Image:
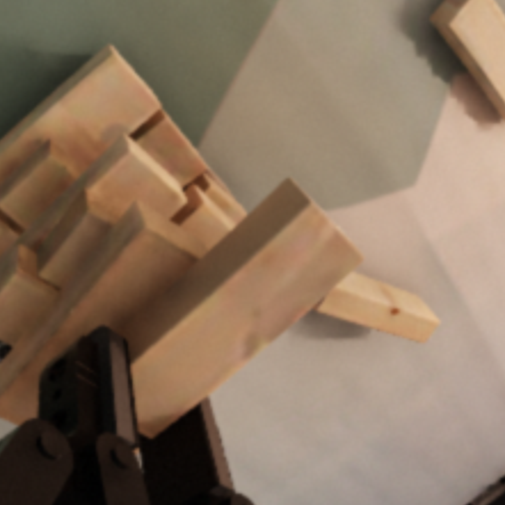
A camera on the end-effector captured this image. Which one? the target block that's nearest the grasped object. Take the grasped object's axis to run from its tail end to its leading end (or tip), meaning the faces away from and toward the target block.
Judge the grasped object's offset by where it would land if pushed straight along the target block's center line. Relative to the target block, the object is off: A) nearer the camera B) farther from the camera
A

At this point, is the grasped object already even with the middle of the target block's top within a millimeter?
yes
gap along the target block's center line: 1 mm

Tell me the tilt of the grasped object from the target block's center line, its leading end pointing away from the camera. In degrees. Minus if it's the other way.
-0.4
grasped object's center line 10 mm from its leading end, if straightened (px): [219, 324]
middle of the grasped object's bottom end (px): [209, 301]
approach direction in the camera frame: [-0.19, -0.37, 0.91]

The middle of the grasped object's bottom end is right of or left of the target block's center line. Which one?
right
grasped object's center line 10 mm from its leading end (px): [219, 324]
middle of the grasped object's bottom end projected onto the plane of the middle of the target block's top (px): [208, 299]
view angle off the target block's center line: 45.3°
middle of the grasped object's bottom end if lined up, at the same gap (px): [174, 388]
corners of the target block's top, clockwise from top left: [56, 441], [239, 277], [296, 321], [119, 470]

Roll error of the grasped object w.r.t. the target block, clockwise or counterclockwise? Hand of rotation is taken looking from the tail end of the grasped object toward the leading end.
clockwise

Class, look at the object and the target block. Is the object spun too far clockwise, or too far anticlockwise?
clockwise
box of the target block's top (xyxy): [56, 277, 296, 470]
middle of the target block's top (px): [173, 386]
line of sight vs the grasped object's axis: 39.2°
